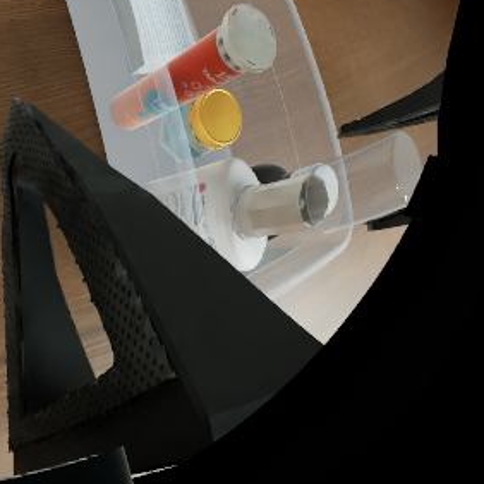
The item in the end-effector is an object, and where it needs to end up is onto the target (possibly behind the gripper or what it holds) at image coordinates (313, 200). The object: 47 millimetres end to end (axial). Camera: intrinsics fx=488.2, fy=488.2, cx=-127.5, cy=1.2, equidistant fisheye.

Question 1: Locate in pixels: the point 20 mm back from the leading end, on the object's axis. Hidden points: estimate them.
(359, 186)
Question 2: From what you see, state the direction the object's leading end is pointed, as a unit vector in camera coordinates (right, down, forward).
[-0.08, 0.51, 0.85]
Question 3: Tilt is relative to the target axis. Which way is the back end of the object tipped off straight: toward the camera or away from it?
The back end is tipped away from the camera.
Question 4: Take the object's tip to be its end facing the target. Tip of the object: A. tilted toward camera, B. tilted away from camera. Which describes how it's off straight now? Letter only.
A
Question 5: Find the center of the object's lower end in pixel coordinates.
(325, 198)
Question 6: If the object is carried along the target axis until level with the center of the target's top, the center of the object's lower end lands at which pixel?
(316, 200)
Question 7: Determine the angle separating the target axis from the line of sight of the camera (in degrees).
51
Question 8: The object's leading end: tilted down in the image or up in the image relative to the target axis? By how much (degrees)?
5° down
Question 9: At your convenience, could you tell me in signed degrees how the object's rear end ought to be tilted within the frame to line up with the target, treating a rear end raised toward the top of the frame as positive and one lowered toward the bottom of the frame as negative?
-5°
